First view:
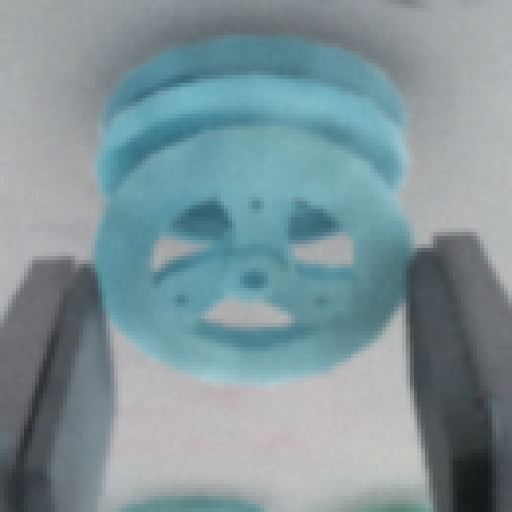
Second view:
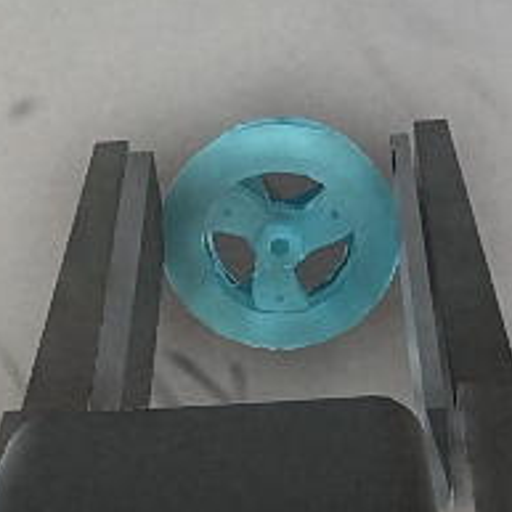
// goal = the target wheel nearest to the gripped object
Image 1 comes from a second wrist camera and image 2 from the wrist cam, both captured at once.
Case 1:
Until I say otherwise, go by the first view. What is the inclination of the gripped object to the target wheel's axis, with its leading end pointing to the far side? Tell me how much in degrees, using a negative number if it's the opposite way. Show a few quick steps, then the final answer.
If it were straight, the gripped object would be seen about 64° from end-on
It's seen about 40° from end-on
Its back end leans 64 - 40 = 24° to the near side, so its leading end points to the far side
So: 24
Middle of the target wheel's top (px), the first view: (251, 191)
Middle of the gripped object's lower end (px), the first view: (253, 245)
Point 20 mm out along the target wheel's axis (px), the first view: (255, 383)
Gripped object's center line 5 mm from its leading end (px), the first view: (254, 279)
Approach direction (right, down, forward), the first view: [-0.02, -0.89, 0.46]
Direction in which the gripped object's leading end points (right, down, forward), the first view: [-0.03, -0.62, 0.79]
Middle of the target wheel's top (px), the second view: (281, 232)
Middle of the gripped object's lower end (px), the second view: (280, 229)
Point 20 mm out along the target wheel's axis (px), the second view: (277, 236)
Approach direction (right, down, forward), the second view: [0.00, 0.14, 0.99]
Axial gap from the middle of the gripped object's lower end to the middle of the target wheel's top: 5.7 mm
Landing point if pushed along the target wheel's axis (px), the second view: (281, 228)
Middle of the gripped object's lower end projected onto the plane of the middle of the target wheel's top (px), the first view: (252, 193)
